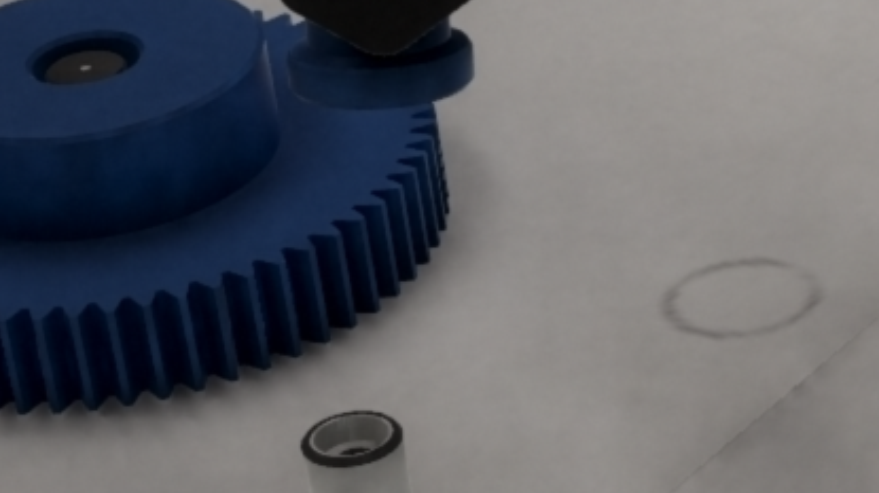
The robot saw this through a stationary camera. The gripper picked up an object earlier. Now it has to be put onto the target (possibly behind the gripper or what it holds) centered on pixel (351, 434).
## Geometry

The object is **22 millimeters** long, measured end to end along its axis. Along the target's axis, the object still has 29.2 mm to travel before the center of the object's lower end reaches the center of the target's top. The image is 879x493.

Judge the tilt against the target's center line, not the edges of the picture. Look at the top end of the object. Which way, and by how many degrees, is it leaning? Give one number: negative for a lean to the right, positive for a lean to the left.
-6°
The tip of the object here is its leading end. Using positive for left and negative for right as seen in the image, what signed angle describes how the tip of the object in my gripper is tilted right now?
6°
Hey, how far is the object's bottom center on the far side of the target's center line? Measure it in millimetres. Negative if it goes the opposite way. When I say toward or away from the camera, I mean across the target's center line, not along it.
+3
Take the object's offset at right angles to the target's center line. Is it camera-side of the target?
No.
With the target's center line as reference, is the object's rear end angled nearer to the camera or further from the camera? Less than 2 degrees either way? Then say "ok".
further
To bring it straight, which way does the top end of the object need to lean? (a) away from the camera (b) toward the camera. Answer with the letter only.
b
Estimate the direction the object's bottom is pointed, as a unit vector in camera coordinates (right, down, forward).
[0.03, 0.93, 0.36]
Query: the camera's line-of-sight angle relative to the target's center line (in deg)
61 degrees
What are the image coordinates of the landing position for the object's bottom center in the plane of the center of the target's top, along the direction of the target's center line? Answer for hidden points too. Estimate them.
(436, 402)
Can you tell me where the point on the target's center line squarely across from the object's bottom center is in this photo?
(293, 116)
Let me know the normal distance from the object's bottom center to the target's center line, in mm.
8 mm
